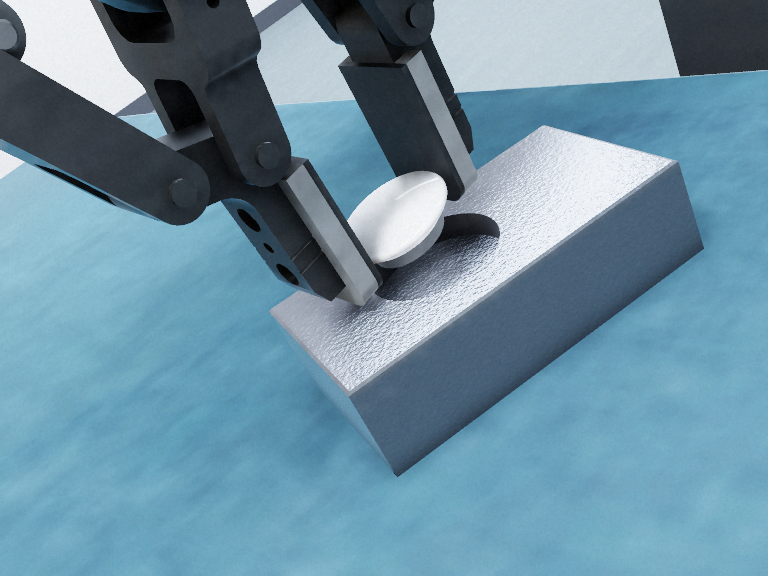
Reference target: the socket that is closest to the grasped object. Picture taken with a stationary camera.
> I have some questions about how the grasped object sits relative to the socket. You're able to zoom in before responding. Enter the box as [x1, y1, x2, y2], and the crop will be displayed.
[280, 110, 530, 360]
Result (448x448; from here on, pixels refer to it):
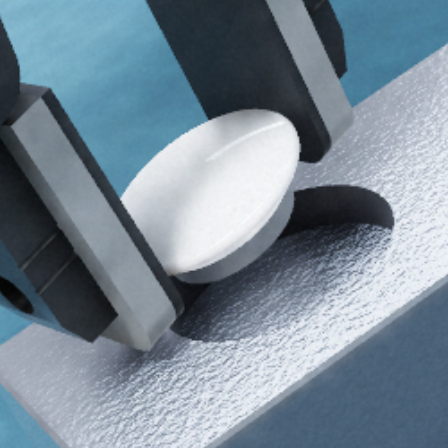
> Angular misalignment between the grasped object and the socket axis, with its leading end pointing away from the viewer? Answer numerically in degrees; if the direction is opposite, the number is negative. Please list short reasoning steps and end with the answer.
If it were straight, the grasped object would be seen about 63° from end-on
It's seen about 58° from end-on
Its upper end leans 63 - 58 = 5° toward the viewer, so its leading end points away from the viewer
Answer: 5
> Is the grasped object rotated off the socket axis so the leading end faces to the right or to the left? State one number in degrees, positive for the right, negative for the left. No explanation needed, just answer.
10
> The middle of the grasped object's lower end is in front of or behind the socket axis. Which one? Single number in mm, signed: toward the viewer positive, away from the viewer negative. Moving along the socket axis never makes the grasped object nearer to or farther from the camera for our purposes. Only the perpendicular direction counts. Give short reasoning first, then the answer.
Leading end at (230, 228), socket at (274, 259)
Gap along the axis ≈ 4.8 mm
Pushed straight in, it lands at (245, 257)
Its miss has a component of 14.9 px away from the viewer
Scale that way ≈ 3.64 px/mm
Offset = 14.9 / 3.64 = 4.1 mm
Answer: -4.1
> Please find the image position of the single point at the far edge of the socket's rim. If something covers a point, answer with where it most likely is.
(248, 208)
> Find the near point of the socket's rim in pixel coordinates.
(304, 318)
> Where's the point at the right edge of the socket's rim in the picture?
(388, 203)
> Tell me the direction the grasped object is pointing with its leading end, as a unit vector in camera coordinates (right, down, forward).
[0.54, 0.64, 0.55]
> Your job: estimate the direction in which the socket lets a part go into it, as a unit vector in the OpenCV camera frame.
[0.41, 0.77, 0.49]
